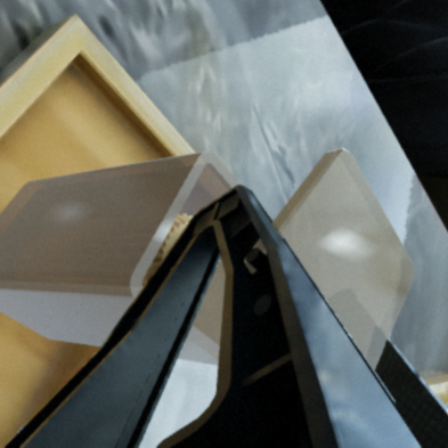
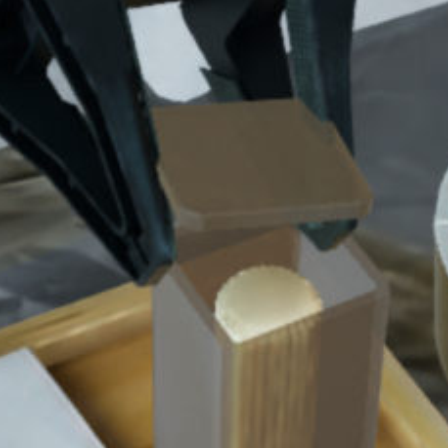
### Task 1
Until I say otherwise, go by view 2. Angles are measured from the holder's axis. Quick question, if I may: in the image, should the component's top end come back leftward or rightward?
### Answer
It should come back 5° leftward.

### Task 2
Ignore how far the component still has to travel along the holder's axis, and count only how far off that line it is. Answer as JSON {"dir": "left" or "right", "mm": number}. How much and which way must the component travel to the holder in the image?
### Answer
{"dir": "right", "mm": 4.0}

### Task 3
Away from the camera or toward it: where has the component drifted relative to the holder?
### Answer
Toward it

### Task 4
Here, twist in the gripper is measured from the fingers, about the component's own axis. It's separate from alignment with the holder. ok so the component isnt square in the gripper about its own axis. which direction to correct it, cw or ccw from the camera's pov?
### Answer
ccw

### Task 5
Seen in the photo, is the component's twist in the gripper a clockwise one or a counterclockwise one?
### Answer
It's a clockwise twist.

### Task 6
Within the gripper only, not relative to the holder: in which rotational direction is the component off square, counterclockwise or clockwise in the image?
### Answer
Clockwise

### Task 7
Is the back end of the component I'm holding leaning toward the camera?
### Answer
No.

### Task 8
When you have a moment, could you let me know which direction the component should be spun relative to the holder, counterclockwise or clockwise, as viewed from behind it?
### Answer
Counterclockwise
